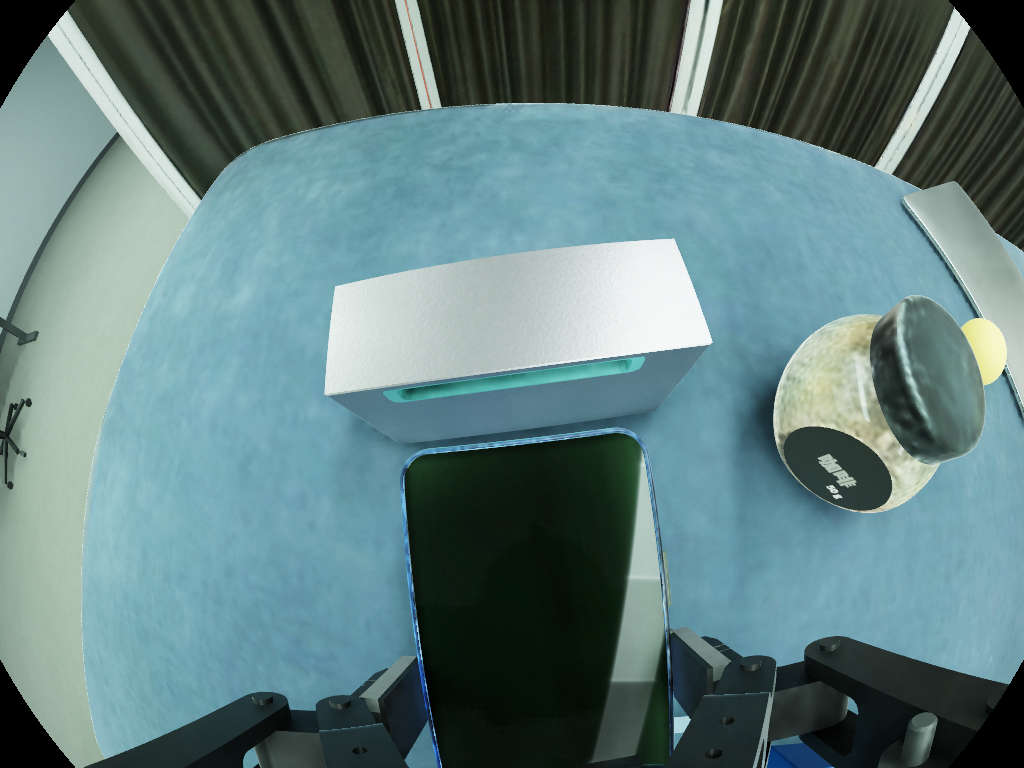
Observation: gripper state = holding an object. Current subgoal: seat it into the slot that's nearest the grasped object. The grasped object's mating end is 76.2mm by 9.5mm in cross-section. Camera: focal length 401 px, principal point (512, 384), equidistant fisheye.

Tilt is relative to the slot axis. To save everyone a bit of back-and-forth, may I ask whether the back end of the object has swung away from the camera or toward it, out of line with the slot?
Away
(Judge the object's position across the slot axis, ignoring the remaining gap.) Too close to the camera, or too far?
Too close.
